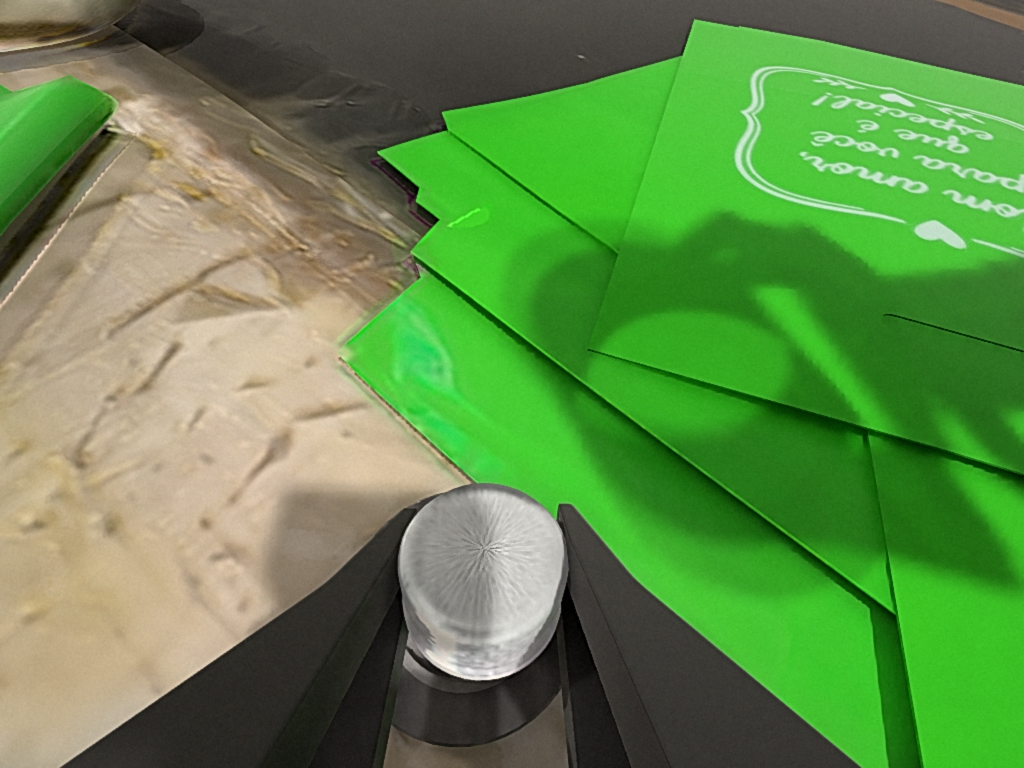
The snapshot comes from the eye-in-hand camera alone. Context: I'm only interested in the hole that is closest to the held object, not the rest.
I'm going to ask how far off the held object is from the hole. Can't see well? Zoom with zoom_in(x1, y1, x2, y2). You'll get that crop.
zoom_in(300, 448, 620, 768)
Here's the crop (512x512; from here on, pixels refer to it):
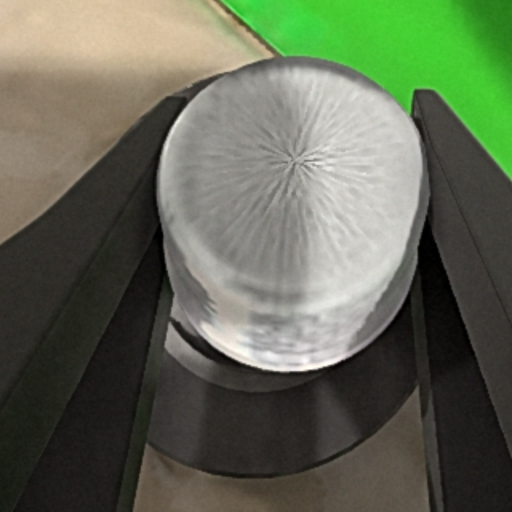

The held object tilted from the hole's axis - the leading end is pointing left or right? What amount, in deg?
right, 1°

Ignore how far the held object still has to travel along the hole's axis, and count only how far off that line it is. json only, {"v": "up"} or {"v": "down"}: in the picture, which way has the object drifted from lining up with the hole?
{"v": "down"}

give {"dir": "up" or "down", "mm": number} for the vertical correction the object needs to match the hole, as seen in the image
{"dir": "up", "mm": 2.7}

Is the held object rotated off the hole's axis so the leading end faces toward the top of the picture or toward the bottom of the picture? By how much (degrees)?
down, 12°

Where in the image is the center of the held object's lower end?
(292, 233)

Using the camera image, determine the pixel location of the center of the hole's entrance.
(264, 243)

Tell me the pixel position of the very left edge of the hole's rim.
(152, 242)

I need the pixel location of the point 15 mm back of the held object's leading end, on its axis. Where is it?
(294, 173)

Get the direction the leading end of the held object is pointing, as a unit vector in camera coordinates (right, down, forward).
[-0.05, 0.73, 0.68]

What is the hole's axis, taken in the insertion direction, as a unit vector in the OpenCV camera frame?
[-0.06, 0.58, 0.81]

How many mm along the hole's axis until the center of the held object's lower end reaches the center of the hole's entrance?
Hard to tell from nearly end-on: roughly 14 to 28 mm. A side view would help.

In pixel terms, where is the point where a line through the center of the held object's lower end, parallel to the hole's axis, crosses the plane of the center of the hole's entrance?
(290, 264)

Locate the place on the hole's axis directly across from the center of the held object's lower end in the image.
(263, 210)

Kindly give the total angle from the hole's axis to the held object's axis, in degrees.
12°

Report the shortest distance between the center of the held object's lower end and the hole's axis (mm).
4.8 mm
